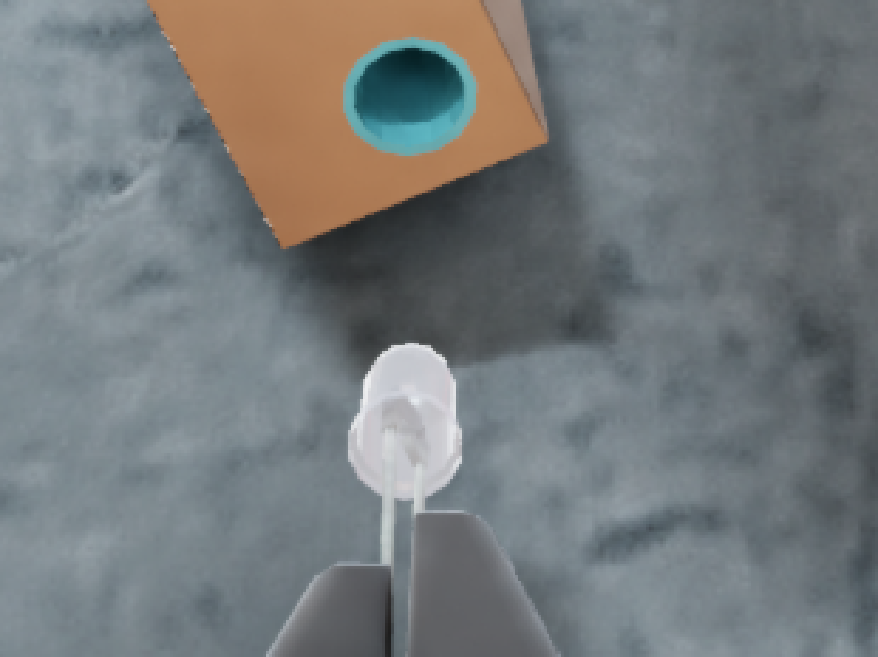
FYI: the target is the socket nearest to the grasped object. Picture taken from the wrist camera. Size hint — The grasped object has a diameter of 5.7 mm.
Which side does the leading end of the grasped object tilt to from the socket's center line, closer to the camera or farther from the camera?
farther
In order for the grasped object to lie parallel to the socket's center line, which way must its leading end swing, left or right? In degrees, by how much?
left, 4°
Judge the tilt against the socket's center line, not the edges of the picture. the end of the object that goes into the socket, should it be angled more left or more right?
left
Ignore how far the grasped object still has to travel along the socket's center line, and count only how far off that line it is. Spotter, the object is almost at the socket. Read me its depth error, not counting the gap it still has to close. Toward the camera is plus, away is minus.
-10 mm
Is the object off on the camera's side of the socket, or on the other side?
the other side
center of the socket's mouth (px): (409, 97)
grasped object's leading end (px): (411, 370)
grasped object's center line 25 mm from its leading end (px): (390, 636)
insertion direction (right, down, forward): [-0.08, -0.40, 0.92]
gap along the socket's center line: 12 mm
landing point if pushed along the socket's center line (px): (400, 243)
